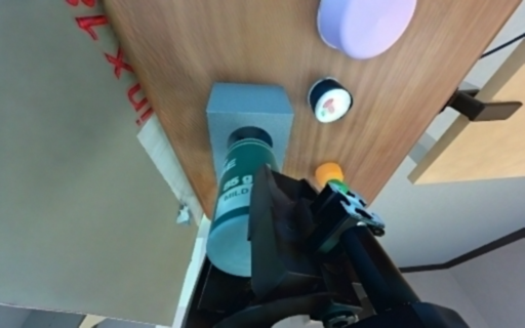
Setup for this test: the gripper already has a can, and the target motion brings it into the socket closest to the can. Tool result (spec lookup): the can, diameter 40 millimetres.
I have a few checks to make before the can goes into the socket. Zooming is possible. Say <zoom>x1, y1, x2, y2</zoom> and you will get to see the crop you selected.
<zoom>170, 70, 320, 220</zoom>
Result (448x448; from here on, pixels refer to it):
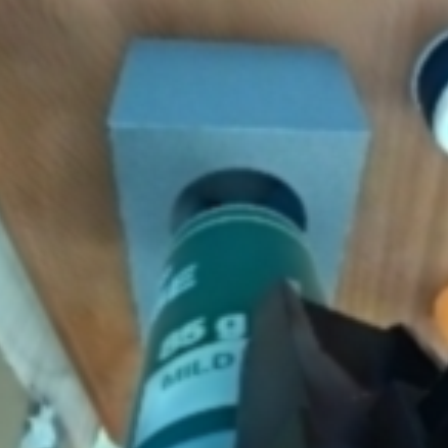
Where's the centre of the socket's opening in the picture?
(238, 226)
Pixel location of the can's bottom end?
(240, 273)
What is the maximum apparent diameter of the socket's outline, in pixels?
137 px
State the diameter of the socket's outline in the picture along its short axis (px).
106 px
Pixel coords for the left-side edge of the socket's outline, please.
(169, 228)
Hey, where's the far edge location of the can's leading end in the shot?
(242, 334)
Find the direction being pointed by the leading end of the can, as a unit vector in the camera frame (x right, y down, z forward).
[-0.08, -0.50, 0.86]
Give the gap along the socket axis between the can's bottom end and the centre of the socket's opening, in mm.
22.6 mm
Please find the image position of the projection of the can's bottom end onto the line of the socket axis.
(240, 279)
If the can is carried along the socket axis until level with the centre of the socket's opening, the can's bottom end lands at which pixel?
(237, 220)
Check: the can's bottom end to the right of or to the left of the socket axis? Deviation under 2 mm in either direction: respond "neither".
neither
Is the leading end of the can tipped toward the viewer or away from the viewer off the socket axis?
away
